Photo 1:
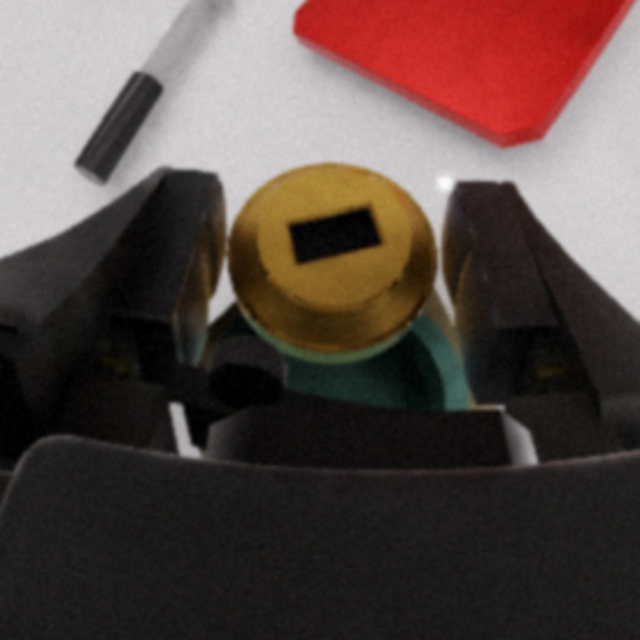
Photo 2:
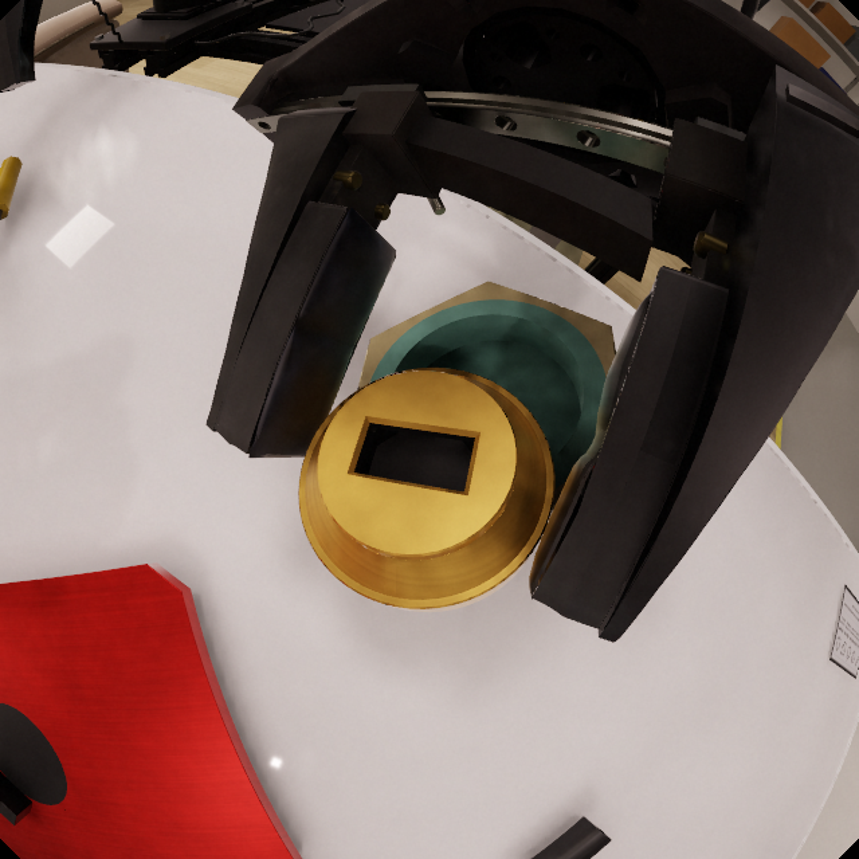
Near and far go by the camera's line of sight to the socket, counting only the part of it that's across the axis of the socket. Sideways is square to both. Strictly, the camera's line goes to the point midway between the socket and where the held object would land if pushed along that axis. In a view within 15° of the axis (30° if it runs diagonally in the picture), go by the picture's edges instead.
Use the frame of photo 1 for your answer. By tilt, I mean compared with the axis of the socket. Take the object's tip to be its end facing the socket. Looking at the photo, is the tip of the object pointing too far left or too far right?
It's pointing too far right.

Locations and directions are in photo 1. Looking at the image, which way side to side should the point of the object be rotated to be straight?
Left

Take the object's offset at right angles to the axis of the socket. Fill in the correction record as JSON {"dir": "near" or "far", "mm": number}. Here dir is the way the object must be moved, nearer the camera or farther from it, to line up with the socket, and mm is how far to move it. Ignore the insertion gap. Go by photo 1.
{"dir": "near", "mm": 23.8}

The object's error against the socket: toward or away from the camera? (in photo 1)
Away

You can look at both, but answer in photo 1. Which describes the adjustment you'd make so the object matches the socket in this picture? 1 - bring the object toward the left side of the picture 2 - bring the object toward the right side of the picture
2

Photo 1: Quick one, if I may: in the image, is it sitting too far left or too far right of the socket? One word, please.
left

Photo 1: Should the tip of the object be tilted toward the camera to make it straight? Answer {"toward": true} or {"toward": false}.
{"toward": true}

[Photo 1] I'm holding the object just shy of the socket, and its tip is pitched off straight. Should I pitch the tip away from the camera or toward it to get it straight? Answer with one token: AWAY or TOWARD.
TOWARD

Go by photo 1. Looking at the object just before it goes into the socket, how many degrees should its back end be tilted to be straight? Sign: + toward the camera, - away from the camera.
-6°
